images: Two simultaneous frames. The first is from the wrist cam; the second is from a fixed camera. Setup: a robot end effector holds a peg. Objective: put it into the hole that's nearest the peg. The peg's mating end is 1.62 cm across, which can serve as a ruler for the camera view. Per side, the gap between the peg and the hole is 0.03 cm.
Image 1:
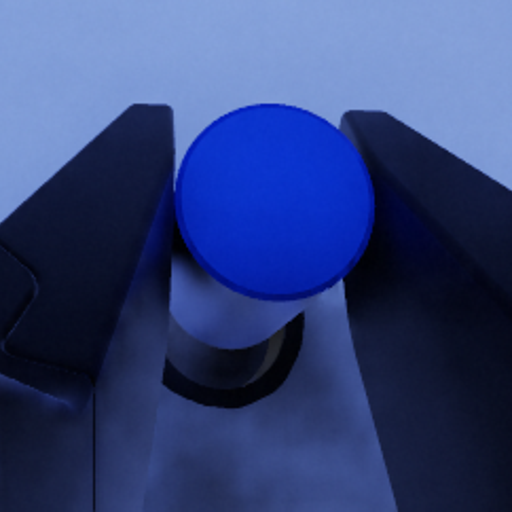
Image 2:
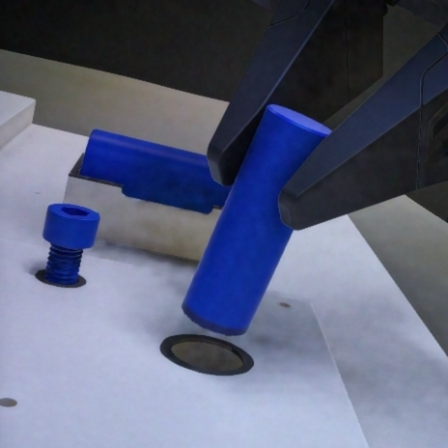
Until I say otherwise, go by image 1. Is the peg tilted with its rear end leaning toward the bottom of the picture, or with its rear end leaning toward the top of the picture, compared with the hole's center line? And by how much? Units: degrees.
down, 2.6°
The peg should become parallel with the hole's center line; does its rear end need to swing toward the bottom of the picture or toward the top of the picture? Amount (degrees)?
up, 2.6°
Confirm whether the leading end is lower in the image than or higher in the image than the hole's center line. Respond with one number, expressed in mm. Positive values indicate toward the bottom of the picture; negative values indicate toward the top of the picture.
-3.1
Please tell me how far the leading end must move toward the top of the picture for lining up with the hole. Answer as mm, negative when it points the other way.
-3.1
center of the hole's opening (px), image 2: [207, 353]
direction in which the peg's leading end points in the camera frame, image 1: [0.01, 0.36, 0.93]
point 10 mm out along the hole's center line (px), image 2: [217, 314]
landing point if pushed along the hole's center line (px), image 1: [211, 294]
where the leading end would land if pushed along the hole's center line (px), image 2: [204, 358]
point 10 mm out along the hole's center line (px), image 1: [239, 306]
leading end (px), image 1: [228, 280]
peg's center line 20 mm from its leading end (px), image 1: [242, 254]
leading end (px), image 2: [214, 318]
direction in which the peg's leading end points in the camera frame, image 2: [-0.42, 0.88, 0.22]
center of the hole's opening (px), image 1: [220, 319]
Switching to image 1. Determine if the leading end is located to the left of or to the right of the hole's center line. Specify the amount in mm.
left, 1.2 mm
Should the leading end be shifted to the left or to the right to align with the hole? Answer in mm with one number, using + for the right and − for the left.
+1.2
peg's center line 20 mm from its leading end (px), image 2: [248, 241]
